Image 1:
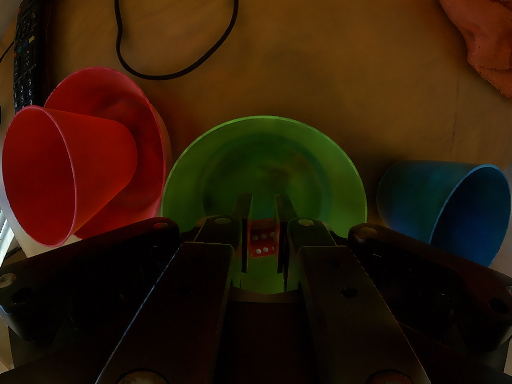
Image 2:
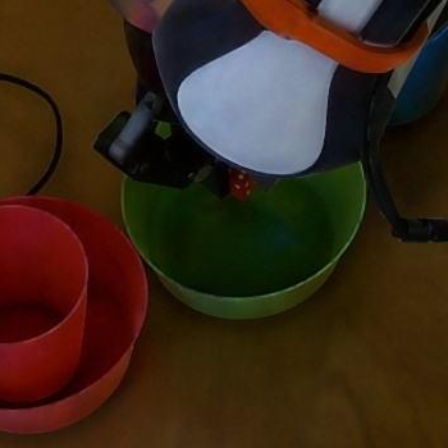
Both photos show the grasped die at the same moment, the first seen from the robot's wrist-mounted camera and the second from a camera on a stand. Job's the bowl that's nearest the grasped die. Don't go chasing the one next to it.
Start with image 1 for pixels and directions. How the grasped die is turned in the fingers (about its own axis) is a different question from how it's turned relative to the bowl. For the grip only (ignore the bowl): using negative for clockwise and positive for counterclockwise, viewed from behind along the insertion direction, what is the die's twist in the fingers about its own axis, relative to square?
12.8°
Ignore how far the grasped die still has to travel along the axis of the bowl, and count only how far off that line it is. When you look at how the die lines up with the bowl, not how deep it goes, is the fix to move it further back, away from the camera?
Yes
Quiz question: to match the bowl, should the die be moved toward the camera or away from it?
Away from it
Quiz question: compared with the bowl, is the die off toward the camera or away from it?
Toward it
